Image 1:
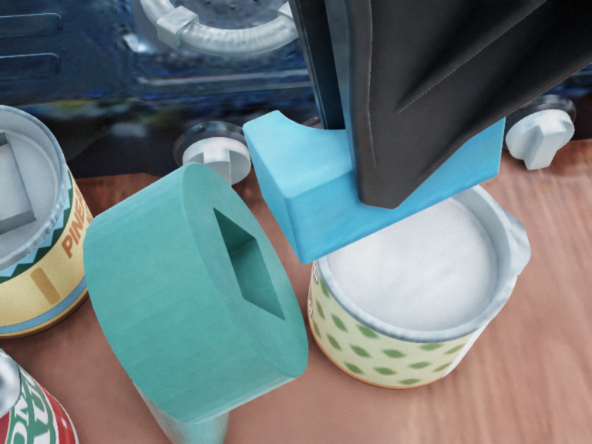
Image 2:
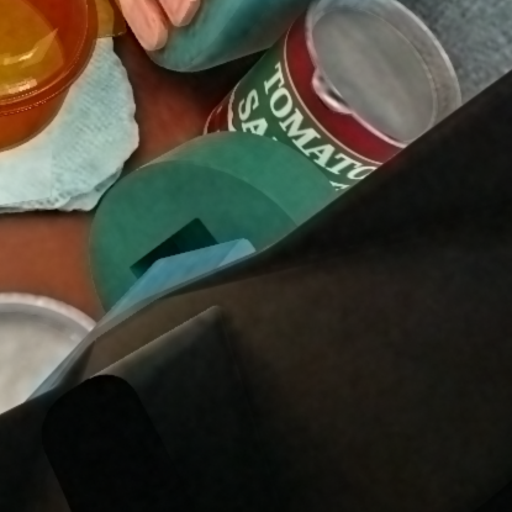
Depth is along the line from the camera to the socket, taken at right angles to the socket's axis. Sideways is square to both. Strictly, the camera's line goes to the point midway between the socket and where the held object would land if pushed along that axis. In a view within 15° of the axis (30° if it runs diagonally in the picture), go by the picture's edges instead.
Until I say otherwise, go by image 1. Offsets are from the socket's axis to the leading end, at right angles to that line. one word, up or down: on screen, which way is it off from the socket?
up

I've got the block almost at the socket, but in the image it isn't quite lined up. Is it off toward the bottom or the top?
top

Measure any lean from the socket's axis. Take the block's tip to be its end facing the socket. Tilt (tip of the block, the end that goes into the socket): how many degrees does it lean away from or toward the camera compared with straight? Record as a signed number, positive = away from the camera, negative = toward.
-20°

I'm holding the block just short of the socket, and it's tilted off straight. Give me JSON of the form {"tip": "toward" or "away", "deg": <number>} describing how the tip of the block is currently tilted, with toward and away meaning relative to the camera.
{"tip": "toward", "deg": 20}

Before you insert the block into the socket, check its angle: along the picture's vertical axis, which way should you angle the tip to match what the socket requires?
Down

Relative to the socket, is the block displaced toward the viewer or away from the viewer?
Toward the viewer

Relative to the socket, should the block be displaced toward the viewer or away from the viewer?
Away from the viewer

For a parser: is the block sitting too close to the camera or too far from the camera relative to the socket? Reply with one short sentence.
It is too close to the camera.
